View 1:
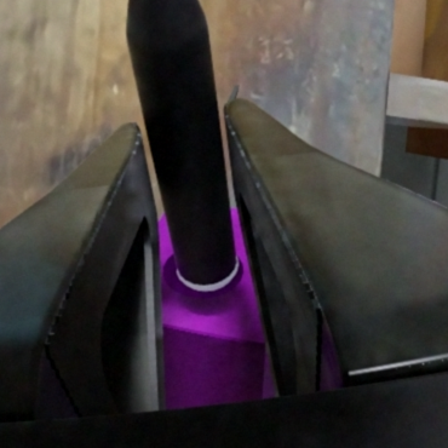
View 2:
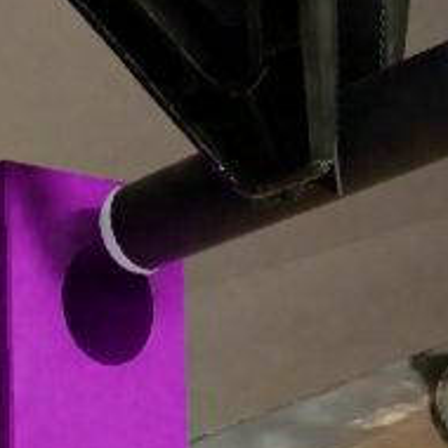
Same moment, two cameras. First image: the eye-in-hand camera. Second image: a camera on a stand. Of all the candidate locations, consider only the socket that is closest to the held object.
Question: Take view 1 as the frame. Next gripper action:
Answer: Swing the held object's tail end 5° to the right and 7° further from the camera, pivoting on its leading end. Move the held object 9.6 mm further from the camera. Then guide it straight in.
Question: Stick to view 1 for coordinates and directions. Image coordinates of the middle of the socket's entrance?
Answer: (203, 269)
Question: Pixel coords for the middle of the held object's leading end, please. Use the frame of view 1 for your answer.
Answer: (208, 272)
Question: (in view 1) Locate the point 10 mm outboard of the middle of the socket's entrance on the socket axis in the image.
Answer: (201, 236)
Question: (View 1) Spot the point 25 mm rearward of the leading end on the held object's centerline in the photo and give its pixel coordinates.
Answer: (193, 185)
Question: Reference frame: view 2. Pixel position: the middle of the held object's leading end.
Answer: (123, 234)
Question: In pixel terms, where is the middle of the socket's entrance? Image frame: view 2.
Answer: (109, 303)
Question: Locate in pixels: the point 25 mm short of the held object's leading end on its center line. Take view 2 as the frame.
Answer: (258, 178)
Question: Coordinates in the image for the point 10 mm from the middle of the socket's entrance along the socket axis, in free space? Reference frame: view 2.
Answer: (155, 295)
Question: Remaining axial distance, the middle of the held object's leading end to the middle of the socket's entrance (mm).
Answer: 7.7 mm
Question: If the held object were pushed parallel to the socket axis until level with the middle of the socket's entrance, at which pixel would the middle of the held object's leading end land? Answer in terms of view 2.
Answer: (88, 242)
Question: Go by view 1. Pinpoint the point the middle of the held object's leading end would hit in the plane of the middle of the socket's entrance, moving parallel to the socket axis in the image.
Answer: (209, 298)
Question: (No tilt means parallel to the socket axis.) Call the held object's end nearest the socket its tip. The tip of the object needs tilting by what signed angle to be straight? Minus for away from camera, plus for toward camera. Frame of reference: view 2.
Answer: -5°
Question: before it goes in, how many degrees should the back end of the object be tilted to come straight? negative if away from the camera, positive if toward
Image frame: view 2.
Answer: +5°
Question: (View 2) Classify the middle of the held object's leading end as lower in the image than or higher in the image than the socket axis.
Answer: Higher
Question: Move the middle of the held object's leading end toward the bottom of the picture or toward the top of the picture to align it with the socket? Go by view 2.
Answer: Down
